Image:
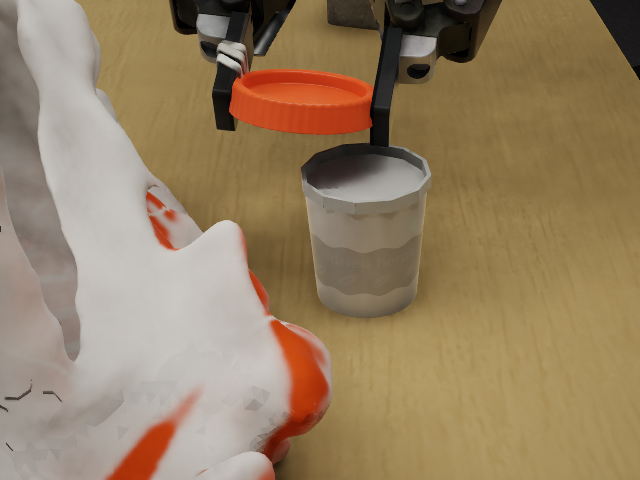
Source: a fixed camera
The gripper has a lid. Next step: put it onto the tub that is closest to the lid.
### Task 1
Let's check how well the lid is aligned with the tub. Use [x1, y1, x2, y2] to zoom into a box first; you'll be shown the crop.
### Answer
[70, 0, 450, 380]
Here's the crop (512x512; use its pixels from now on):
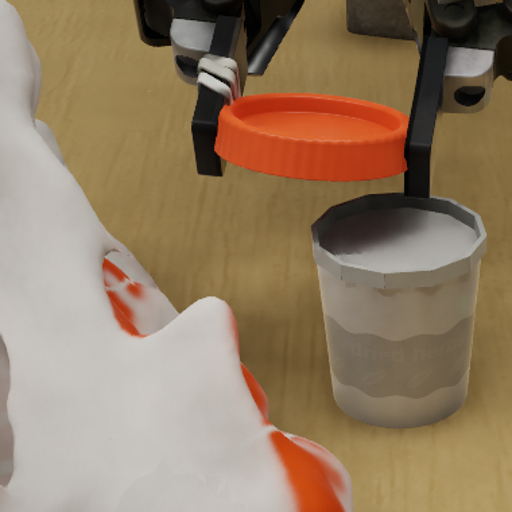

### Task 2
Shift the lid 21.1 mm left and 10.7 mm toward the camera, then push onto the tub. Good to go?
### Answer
No. That move goes the wrong way. Swing the lid's tail end 6° left and 10° toward the camera, pivoting on its bottom. Shift the lid 21.1 mm right and 10.7 mm toward the camera. Then guide it straight on.
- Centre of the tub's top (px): [398, 230]
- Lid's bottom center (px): [313, 153]
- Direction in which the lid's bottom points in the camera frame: [-0.08, 0.93, 0.35]
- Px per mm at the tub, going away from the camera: 1.8
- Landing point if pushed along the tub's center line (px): [316, 214]
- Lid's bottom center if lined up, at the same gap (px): [397, 169]
